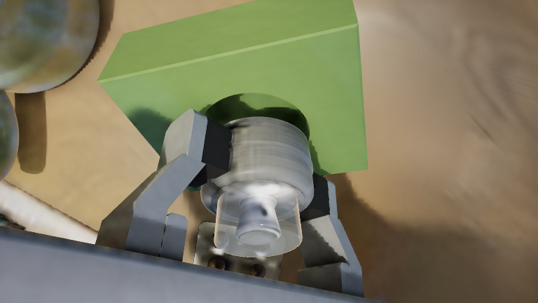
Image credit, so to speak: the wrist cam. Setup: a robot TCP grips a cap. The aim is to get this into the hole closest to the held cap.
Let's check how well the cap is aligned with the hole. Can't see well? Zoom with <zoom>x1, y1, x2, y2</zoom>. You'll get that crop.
<zoom>150, 50, 400, 300</zoom>
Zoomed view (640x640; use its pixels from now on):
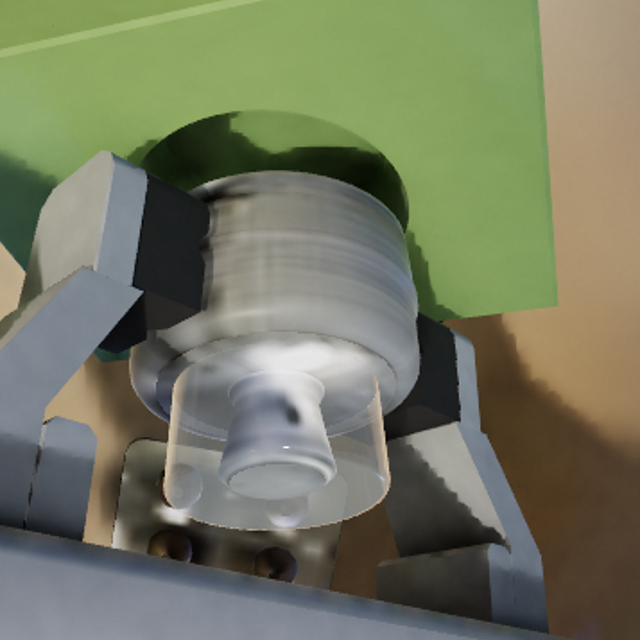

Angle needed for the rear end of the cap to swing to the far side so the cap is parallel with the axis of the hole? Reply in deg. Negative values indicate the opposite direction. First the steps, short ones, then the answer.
If it were straight, the cap would be seen about 51° from end-on
It's seen about 54° from end-on
Its rear end leans 54 - 51 = 3° to the far side, so its leading end points to the near side
Final answer: -3

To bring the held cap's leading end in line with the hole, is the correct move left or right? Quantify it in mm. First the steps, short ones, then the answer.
Leading end at [274, 254], hole at [269, 216]
Gap along the axis ≈ 4.6 mm
Pushed straight in, it lands at [275, 230]
Its miss has a component of 6.9 px right
Scale that way ≈ 6.55 px/mm
Offset = 6.9 / 6.55 = 1.1 mm
Final answer: 1.1 mm left

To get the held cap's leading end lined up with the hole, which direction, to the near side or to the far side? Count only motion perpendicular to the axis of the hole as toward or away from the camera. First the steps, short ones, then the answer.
Leading end at [274, 254], hole at [269, 216]
Gap along the axis ≈ 4.6 mm
Pushed straight in, it lands at [275, 230]
Its miss has a component of 14.5 px to the far side
Scale that way ≈ 4.31 px/mm
Offset = 14.5 / 4.31 = 3.4 mm
Final answer: near side

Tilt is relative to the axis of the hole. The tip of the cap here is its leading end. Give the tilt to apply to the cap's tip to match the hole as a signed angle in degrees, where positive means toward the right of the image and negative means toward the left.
+5°

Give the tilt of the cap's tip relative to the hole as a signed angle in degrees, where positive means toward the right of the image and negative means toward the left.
-5°

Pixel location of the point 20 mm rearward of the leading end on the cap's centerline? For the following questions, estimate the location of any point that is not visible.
[277, 372]

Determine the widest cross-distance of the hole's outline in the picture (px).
279

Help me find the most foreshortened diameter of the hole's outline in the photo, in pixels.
187

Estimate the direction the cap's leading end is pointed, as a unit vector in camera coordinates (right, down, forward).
[-0.04, -0.82, 0.58]
